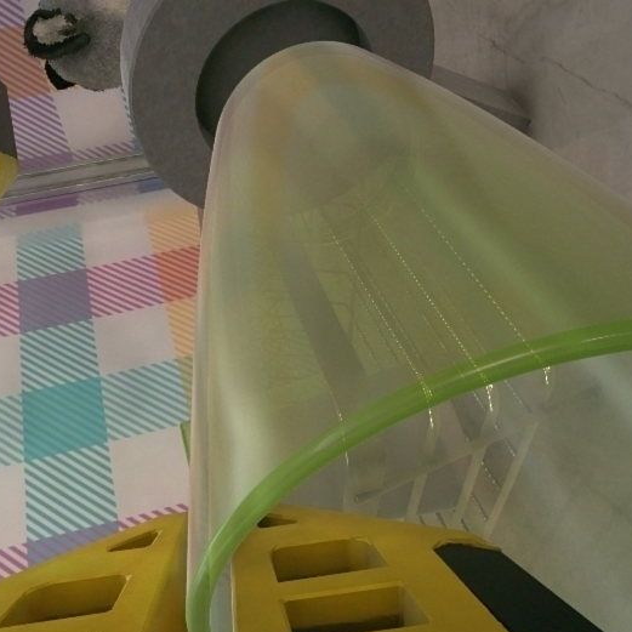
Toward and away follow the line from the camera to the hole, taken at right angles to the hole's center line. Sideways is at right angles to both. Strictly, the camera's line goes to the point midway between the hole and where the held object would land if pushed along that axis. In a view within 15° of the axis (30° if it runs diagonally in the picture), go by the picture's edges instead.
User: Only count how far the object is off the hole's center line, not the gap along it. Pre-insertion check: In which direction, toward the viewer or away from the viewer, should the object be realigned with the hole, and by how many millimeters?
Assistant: Away from the viewer, 13 mm
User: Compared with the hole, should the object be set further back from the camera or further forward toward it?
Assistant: Further back
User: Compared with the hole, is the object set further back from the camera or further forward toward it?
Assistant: Further forward
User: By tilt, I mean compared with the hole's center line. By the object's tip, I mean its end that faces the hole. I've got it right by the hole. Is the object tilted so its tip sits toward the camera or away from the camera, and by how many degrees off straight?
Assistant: Tip away from the camera, 14.4°
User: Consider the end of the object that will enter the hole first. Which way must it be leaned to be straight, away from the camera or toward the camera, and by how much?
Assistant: Toward the camera, 14.4°
